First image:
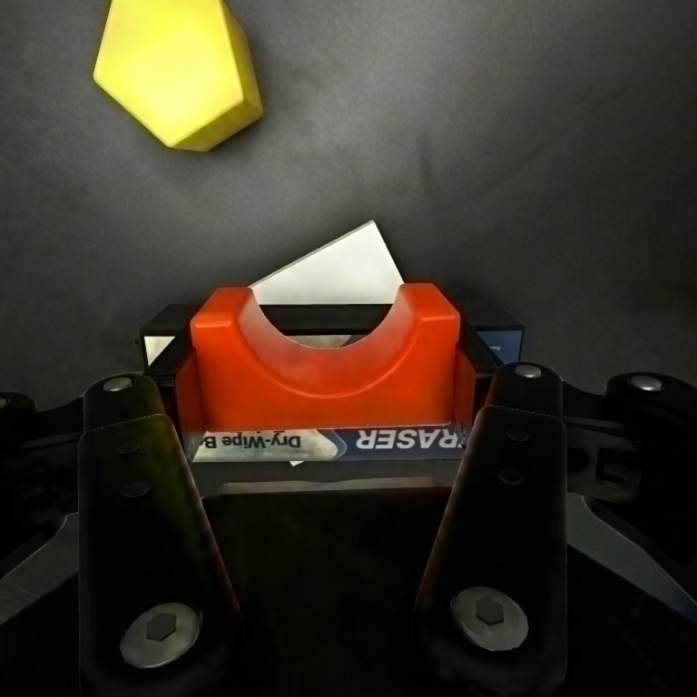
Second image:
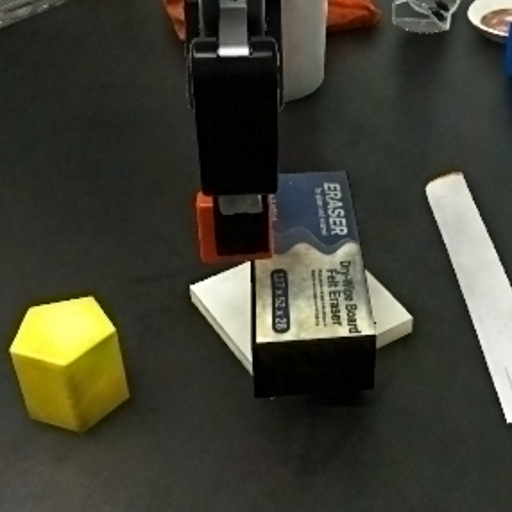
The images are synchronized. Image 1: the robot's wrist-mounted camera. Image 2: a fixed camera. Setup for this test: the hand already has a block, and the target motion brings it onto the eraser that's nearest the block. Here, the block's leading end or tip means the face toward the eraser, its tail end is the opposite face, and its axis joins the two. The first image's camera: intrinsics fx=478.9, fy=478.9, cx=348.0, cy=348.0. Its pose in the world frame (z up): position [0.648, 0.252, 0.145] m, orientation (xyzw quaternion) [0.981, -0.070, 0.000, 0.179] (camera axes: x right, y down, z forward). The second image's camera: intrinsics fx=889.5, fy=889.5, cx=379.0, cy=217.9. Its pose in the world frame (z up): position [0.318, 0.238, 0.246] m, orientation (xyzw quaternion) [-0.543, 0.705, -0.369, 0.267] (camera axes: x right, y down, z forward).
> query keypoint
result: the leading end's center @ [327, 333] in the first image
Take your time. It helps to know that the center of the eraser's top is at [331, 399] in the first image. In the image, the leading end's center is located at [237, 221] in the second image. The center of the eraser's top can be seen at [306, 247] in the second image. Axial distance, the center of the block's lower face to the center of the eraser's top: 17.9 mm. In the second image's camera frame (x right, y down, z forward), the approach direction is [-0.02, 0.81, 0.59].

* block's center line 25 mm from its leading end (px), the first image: [328, 368]
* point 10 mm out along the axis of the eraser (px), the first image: [331, 413]
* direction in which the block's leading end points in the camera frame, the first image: [-0.05, -0.36, 0.93]
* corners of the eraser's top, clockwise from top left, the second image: [248, 174], [347, 169], [379, 340], [251, 349]
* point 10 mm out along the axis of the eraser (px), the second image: [305, 230]
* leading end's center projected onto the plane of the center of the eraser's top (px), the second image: [239, 252]
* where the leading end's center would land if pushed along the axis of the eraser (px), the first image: [328, 315]
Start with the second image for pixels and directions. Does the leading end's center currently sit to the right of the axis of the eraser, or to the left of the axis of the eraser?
left
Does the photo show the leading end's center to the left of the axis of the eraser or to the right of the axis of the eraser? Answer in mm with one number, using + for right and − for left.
-30.0
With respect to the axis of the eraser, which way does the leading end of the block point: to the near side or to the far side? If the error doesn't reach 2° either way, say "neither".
neither
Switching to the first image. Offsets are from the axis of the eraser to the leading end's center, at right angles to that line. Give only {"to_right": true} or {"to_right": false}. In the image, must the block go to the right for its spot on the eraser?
{"to_right": true}
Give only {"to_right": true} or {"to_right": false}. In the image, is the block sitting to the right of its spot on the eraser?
{"to_right": false}
